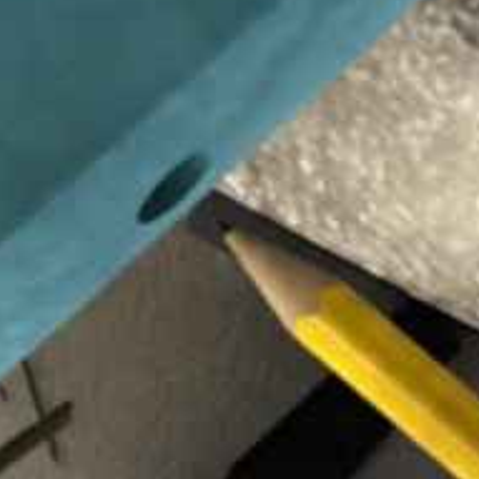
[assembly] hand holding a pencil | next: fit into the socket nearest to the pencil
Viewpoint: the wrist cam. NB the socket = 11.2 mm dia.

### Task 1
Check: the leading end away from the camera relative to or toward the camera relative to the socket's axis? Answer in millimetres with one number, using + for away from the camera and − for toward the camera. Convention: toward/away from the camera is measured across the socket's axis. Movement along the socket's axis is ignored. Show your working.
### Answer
Leading end at [213, 218], socket at [176, 185]
Gap along the axis ≈ 4.7 mm
Pushed straight in, it lands at [184, 188]
Its miss has a component of 7.0 px away from the camera
Scale that way ≈ 2.53 px/mm
Offset = 7.0 / 2.53 = 2.8 mm
Answer: +2.8

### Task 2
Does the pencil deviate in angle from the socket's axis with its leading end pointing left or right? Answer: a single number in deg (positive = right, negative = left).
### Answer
-4

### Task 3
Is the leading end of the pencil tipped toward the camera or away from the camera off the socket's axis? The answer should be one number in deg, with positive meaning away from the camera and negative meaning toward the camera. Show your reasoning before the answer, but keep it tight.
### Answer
If it were straight, the pencil would be seen about 77° from end-on
It's seen about 84° from end-on
Its back end leans 84 - 77 = 7° away from the camera, so its leading end points toward the camera
Answer: -7
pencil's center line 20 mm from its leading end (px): [357, 342]
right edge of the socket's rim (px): [214, 148]
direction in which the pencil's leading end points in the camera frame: [-0.76, -0.65, 0.08]
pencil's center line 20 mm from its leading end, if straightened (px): [348, 353]
